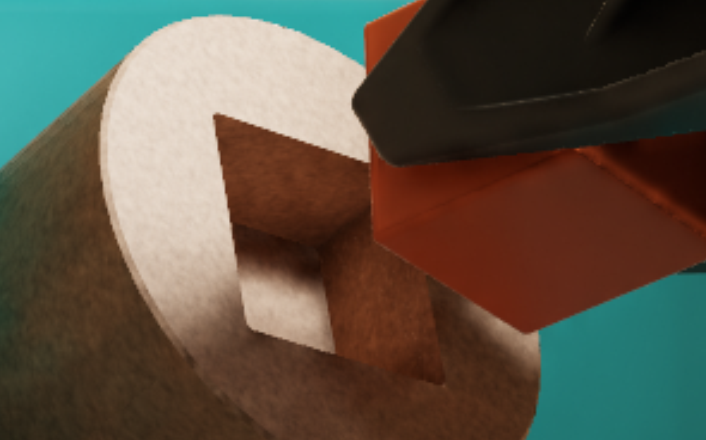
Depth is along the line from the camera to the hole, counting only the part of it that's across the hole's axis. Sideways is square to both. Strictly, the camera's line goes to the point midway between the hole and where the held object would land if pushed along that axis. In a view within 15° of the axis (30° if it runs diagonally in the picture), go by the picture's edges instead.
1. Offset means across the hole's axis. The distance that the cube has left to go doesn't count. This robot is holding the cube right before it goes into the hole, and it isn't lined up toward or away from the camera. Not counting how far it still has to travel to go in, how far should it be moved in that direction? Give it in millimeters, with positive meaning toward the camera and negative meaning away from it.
+4.8 mm
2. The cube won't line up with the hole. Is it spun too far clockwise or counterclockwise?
It's spun 3.2° too far clockwise.
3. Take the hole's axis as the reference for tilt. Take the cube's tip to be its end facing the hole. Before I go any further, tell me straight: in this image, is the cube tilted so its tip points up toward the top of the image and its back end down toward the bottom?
Yes
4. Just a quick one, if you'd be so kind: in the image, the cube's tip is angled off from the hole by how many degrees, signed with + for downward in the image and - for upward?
-13.2°
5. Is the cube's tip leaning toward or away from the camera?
It's leaning toward the camera.
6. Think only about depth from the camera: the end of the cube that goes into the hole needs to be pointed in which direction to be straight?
Away from the camera
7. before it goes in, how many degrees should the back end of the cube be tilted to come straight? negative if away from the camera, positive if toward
+4.8°
